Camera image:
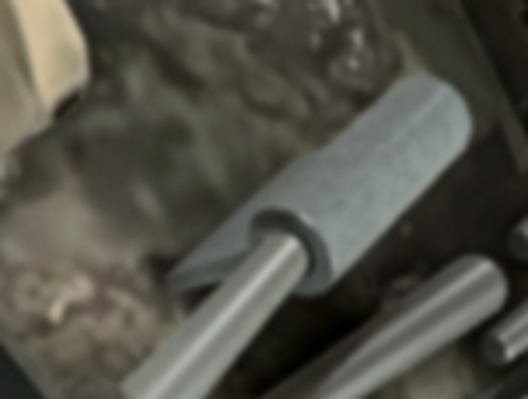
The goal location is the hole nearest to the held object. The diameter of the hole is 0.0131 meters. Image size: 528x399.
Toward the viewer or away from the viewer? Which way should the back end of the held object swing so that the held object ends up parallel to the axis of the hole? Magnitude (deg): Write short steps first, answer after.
Leading end at [288, 252]
30 mm back along its center line: [212, 337]
If it were straight, that would be at [199, 339]
The difference has a component of 9.6 px toward the viewer
At about 2.76 px/mm, that's 9.6 / 2.76 = 3.5 mm
Its back end leans asin(3.5 / 30) = 7° that way, so its leading end points away from the viewer
Answer: 7 degrees away

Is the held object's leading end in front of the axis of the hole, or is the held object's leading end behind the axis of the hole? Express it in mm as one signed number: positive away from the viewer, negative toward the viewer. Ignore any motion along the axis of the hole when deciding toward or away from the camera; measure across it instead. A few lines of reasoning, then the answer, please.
Leading end at [288, 252], hole at [289, 253]
Gap along the axis ≈ 4.7 mm
Pushed straight in, it lands at [301, 240]
Its miss has a component of 17.3 px toward the viewer
Scale that way ≈ 3.08 px/mm
Offset = 17.3 / 3.08 = 5.6 mm
Answer: -5.6

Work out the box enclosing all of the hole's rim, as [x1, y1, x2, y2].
[264, 226, 315, 278]

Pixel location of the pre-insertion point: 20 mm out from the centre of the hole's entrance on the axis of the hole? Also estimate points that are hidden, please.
[233, 307]

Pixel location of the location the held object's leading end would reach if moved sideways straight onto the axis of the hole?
[276, 265]
